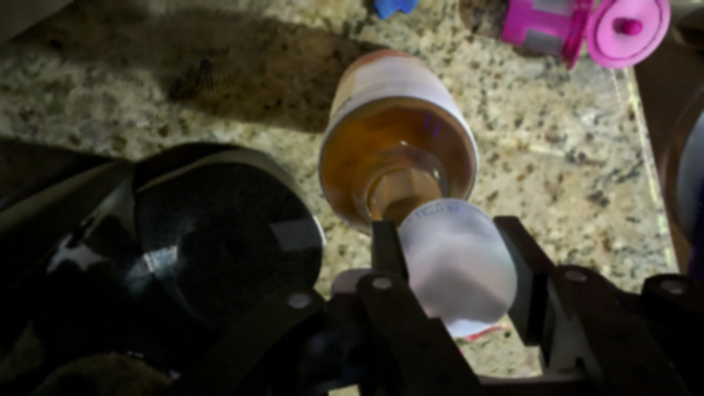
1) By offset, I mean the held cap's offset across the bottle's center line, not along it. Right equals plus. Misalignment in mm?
8.9 mm
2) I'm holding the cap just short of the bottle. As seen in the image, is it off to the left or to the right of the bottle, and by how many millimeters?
To the right, 8.9 mm
